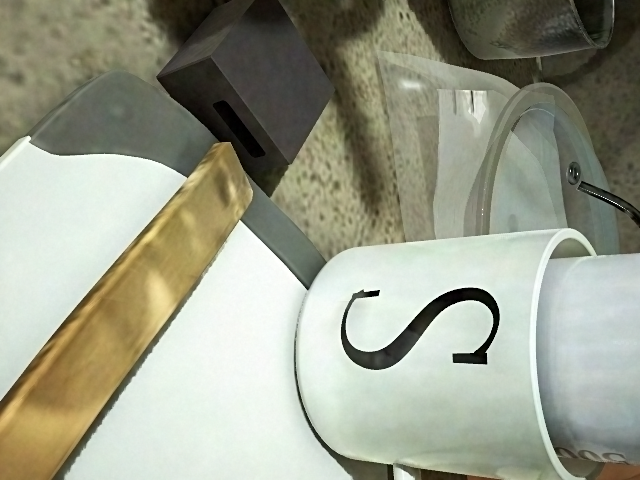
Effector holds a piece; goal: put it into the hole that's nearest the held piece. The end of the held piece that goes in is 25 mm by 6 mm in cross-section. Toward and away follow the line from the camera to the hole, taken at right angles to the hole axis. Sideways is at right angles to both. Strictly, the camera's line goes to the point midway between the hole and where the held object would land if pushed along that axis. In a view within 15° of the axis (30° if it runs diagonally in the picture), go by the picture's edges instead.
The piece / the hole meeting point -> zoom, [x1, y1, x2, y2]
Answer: [10, 40, 350, 380]
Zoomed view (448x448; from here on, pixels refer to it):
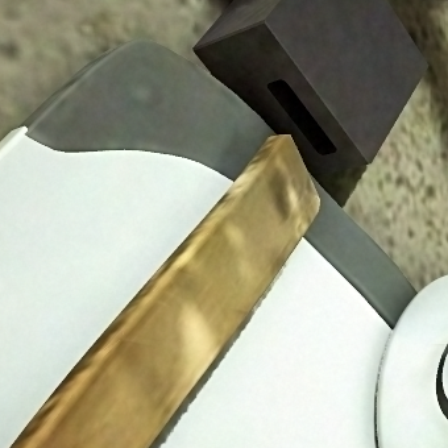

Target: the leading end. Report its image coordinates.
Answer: x=298, y=169

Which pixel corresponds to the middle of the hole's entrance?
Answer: x=302, y=118

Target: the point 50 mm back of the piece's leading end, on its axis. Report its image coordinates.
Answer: x=224, y=267

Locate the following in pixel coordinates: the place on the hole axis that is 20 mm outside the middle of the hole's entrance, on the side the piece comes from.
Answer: x=269, y=167

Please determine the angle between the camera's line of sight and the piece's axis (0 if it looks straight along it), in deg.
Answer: 34 deg

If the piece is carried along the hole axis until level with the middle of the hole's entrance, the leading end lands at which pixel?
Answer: x=316, y=141

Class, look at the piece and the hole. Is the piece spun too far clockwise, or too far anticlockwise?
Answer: clockwise

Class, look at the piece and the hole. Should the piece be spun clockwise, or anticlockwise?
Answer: anticlockwise

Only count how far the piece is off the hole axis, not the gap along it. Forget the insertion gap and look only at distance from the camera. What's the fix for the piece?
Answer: Move it toward the camera.

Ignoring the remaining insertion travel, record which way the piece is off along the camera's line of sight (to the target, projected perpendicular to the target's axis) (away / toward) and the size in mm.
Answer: Away, 5.0 mm

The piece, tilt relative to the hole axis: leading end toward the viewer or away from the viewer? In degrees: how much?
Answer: Away, 19 deg

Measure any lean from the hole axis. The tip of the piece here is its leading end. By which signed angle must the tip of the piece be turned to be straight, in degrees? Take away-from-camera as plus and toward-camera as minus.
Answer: -19°

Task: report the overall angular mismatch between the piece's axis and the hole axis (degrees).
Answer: 20 deg
